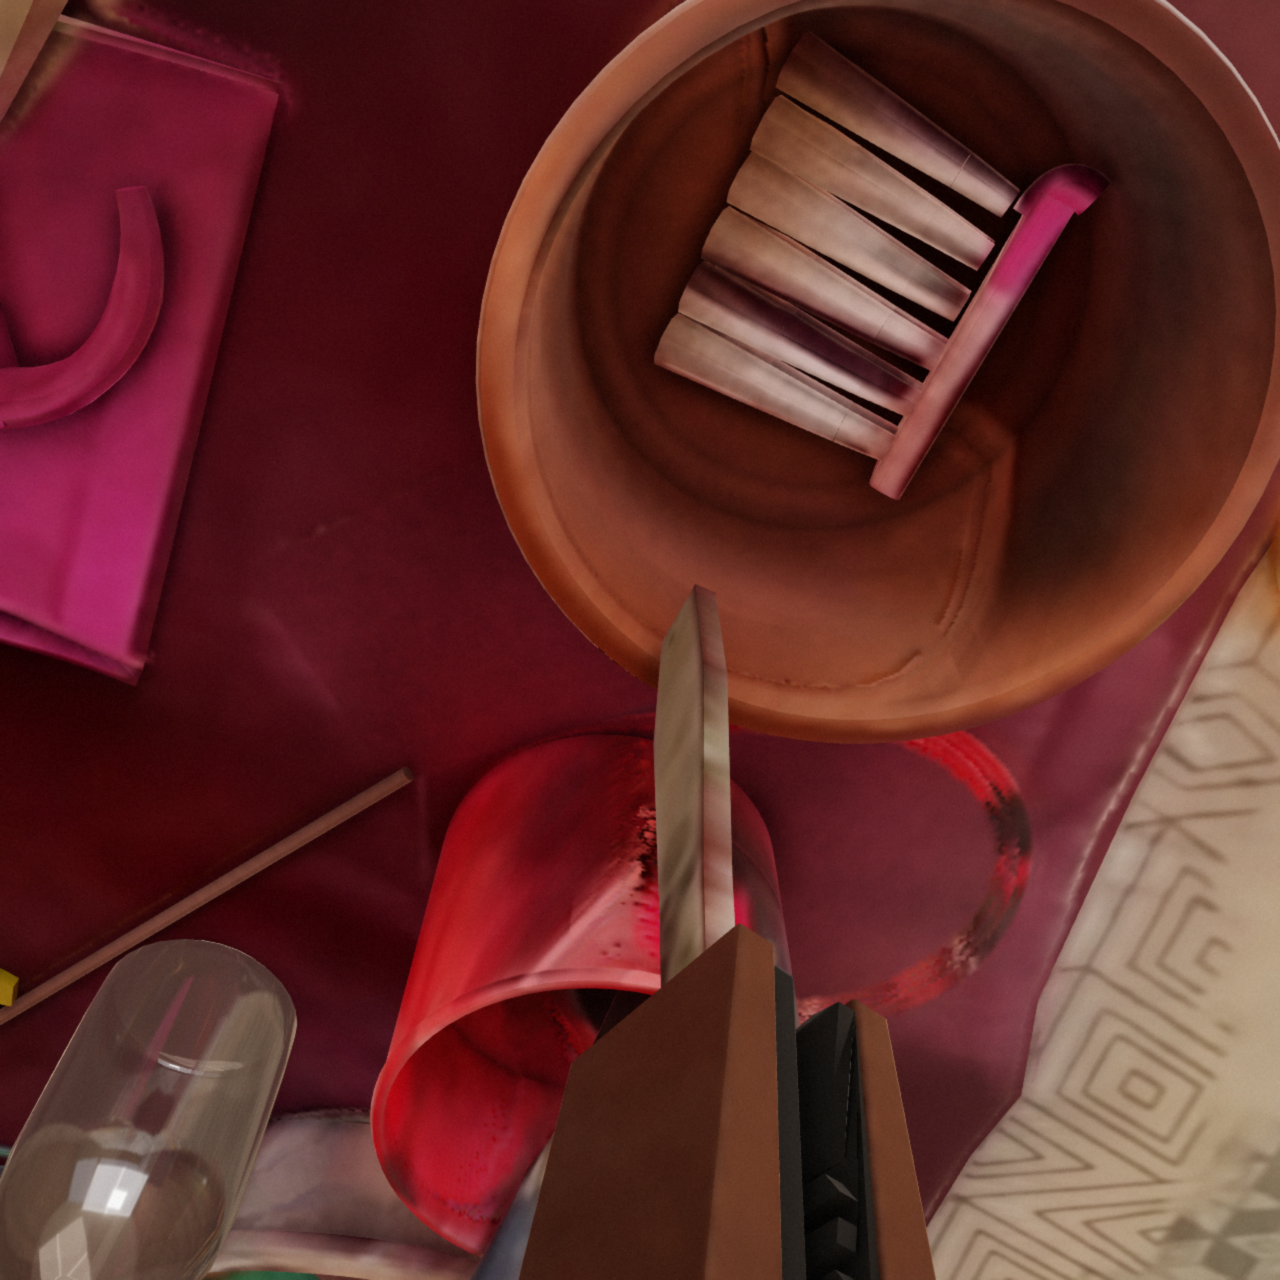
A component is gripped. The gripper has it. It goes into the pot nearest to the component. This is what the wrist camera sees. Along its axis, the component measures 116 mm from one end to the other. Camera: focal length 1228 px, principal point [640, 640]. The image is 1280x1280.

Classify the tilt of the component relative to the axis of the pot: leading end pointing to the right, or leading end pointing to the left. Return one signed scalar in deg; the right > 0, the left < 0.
1

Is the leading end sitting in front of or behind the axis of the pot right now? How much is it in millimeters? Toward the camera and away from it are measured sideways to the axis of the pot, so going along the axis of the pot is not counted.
behind, 26.2 mm

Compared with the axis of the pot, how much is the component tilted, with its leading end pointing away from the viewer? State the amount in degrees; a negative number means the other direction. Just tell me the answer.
0

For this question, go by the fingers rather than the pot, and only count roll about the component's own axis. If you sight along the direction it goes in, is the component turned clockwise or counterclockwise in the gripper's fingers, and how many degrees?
Counterclockwise, 13 degrees

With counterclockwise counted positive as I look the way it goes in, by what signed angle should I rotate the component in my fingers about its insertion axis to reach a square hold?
-13°

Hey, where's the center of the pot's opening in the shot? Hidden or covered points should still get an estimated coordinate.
[887, 403]

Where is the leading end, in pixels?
[688, 617]

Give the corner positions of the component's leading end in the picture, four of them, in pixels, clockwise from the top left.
[695, 582], [715, 591], [681, 651], [661, 642]

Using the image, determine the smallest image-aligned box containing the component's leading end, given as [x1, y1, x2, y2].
[661, 582, 715, 651]

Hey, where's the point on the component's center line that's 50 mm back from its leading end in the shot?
[693, 800]

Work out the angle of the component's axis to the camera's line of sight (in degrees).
28 degrees

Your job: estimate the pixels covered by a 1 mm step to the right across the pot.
6.7

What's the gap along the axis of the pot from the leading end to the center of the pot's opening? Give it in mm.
3.8 mm

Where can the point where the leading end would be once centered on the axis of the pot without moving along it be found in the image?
[891, 411]

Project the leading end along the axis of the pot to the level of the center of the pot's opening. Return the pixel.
[687, 606]
